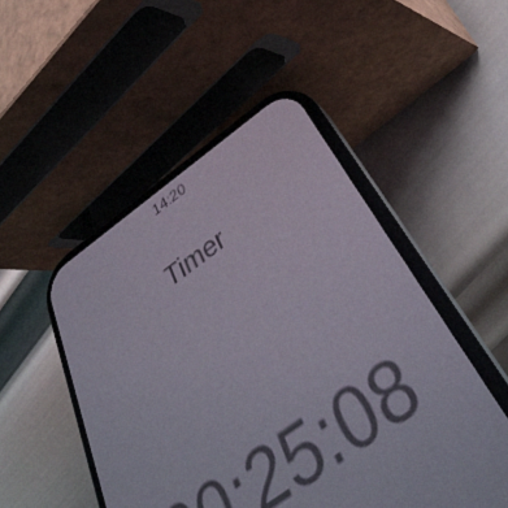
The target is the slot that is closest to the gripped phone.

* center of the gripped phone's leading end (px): (171, 183)
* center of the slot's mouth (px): (162, 156)
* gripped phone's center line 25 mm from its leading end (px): (214, 279)
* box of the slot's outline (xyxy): [55, 45, 290, 240]
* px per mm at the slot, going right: 4.5
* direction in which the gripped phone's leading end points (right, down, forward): [-0.41, -0.67, 0.61]
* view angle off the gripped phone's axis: 56°
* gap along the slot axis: 7.8 mm
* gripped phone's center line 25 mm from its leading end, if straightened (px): (205, 289)
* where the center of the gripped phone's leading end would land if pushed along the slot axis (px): (162, 154)
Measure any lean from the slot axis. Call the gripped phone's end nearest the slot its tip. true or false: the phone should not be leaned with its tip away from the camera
true
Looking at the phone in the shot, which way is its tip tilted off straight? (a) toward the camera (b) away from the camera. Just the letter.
b
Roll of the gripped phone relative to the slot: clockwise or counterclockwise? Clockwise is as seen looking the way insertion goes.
clockwise
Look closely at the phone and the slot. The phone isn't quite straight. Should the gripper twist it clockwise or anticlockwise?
anticlockwise
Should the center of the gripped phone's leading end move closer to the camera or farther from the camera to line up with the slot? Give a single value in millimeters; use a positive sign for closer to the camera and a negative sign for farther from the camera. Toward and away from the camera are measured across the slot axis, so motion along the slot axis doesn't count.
-0.8
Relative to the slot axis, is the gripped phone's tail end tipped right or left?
right
